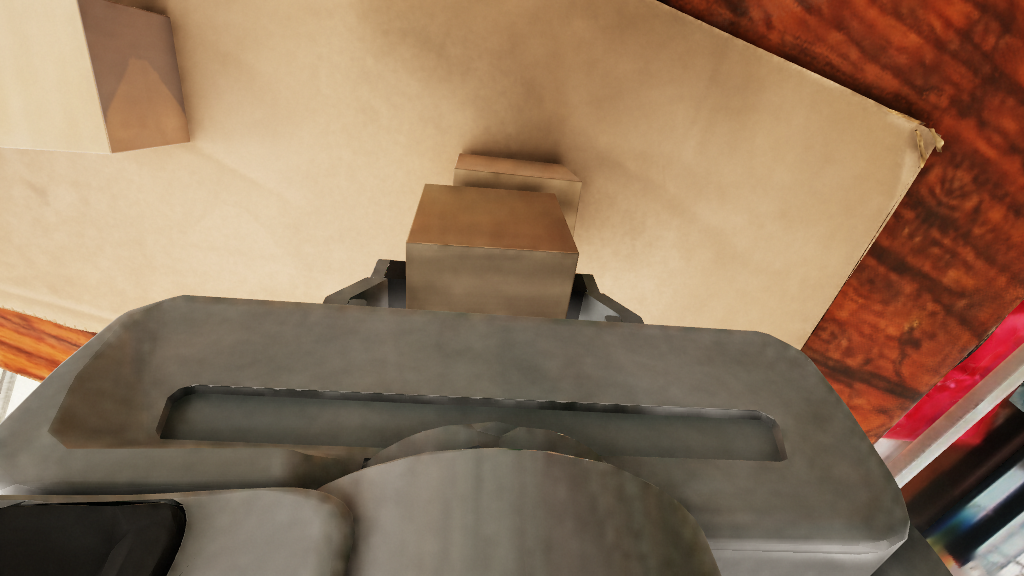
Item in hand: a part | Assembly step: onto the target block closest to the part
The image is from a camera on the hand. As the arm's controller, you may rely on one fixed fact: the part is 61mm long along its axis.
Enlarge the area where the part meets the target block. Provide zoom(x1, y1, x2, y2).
zoom(400, 80, 690, 370)
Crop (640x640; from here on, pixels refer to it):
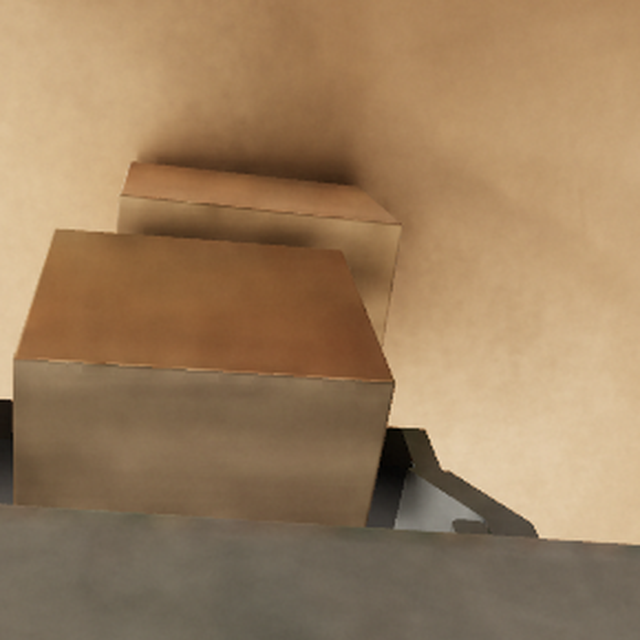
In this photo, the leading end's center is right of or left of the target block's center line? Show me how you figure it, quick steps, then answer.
Leading end at [188, 370], target block at [247, 343]
Gap along the axis ≈ 5.5 mm
Pushed straight on, it lands at [188, 363]
Its miss has a component of 61.3 px left
Scale that way ≈ 4.55 px/mm
Offset = 61.3 / 4.55 = 13.5 mm
Answer: Left
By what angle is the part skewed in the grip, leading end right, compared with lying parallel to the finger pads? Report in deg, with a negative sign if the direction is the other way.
-1
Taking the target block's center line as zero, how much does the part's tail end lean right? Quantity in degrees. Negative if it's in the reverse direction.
-1
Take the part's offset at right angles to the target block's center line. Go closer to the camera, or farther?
Closer.
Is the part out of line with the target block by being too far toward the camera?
No
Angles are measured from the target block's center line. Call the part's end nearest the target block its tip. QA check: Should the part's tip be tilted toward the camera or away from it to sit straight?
The tip should be tilted 9° away from the camera.
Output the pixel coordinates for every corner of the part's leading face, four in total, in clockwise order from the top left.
[53, 224], [342, 249], [302, 493], [49, 478]
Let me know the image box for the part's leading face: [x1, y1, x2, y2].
[49, 224, 342, 493]
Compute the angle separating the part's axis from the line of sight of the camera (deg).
26°
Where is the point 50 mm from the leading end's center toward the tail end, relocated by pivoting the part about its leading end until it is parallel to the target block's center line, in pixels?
[191, 454]
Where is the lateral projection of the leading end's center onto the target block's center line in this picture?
[249, 350]
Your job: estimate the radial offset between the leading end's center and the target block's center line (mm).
13.7 mm
